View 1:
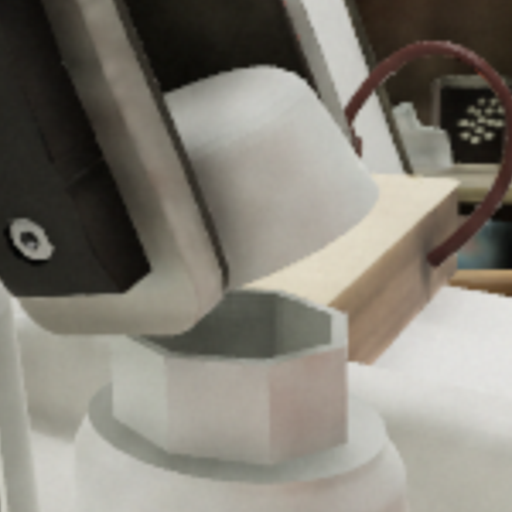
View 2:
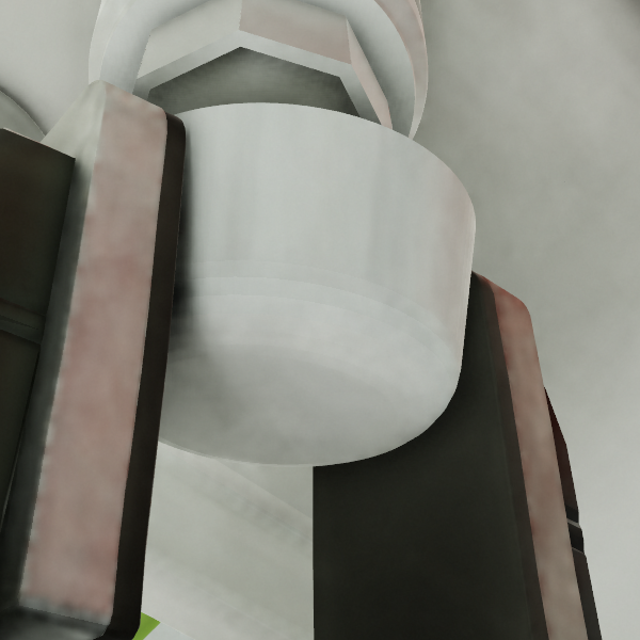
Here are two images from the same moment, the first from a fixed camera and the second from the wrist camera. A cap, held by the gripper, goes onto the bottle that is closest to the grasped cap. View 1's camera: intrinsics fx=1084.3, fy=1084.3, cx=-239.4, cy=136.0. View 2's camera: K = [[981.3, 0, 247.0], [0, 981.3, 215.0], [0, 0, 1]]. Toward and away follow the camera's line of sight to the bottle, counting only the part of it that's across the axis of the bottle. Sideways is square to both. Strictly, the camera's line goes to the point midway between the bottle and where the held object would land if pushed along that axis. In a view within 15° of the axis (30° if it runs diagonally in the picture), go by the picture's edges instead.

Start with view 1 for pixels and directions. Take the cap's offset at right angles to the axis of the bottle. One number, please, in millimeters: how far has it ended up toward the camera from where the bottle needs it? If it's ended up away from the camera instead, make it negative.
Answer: +2 mm
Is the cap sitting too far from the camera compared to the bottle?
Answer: No
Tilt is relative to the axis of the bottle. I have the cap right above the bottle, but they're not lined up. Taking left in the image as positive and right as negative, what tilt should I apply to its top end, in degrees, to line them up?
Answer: -23°
